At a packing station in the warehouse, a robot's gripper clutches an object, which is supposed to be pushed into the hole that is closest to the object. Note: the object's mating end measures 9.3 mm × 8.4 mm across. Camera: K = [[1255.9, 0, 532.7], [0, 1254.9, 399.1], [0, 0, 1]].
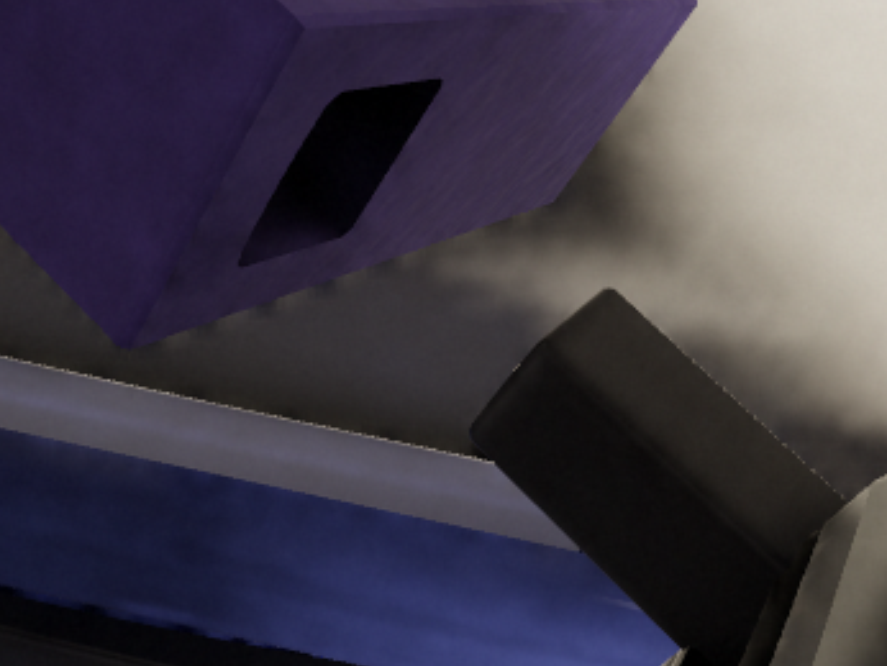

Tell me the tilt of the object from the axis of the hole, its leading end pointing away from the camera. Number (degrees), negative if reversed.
-5
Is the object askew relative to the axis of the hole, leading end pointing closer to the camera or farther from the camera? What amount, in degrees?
Closer, 5°
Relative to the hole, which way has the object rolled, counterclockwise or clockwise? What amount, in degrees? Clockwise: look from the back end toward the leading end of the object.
Counterclockwise, 9°
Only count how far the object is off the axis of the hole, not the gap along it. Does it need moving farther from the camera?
No.
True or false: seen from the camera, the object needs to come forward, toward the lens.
True
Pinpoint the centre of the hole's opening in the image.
[340, 172]
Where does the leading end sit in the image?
[535, 357]
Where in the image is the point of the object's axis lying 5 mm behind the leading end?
[603, 421]
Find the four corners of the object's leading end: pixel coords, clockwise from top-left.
[536, 340], [611, 278], [534, 372], [457, 438]
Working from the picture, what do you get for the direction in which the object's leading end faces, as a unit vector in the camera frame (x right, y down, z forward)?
[-0.72, -0.69, 0.07]
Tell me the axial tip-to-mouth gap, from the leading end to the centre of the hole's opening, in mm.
13 mm
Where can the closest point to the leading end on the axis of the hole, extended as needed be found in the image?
[521, 345]
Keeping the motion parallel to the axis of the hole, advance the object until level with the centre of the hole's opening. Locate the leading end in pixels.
[367, 197]
